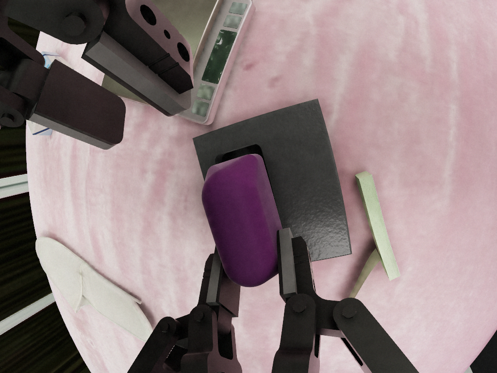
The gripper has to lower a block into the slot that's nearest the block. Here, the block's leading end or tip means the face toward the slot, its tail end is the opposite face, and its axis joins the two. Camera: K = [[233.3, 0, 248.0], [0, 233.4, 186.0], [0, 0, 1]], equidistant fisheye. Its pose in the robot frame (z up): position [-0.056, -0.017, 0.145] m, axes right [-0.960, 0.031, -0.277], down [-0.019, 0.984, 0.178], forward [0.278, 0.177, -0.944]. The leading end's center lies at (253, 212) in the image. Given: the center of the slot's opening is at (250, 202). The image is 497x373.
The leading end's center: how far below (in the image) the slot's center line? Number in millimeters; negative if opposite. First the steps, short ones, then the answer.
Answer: Leading end at (253, 212), slot at (250, 202)
Gap along the axis ≈ 8.1 mm
Pushed straight in, it lands at (257, 208)
Its miss has a component of 5.8 px down in the image
Scale that way ≈ 1.58 px/mm
Offset = 5.8 / 1.58 = 3.7 mm
Final answer: 3.7
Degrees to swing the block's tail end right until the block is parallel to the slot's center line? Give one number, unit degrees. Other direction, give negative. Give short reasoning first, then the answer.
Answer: Leading end at (253, 212)
30 mm back along its center line: (240, 228)
If it were straight, that would be at (237, 230)
The difference has a component of 3.6 px right
At about 2.08 px/mm, that's 3.6 / 2.08 = 1.7 mm
Its tail end leans asin(1.7 / 30) = 3° that way, so its leading end points left
Final answer: -3
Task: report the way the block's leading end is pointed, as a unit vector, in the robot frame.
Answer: [0.06, 0.03, -1.00]
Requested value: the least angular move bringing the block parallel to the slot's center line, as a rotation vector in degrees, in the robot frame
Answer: [-2, 3, 0]
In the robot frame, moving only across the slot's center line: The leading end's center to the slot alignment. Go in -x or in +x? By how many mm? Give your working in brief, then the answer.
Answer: Move right ≈ -4.4 mm, along [-1.00, 0.03, 0.00]
Move down in the image ≈ -3.7 mm, along [0.03, 1.00, 0.00]
x: -4.4 × -1.0 + -3.7 × 0.03 = 4.3 mm
Final answer: +x, 4.3 mm
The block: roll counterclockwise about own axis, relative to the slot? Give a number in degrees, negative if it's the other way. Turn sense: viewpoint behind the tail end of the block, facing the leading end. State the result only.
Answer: 1
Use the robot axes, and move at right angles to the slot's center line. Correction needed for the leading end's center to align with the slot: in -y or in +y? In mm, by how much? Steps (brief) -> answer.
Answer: Move right ≈ -4.4 mm, along [-1.00, 0.03, 0.00]
Move down in the image ≈ -3.7 mm, along [0.03, 1.00, 0.00]
y: -4.4 × 0.03 + -3.7 × 1.0 = -3.8 mm
Final answer: -y, 3.8 mm
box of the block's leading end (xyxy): [216, 151, 290, 264]
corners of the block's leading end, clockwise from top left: (216, 165), (260, 151), (290, 256), (247, 264)
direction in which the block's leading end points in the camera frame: [0.22, -0.15, 0.96]
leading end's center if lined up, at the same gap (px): (246, 205)
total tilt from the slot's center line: 4°
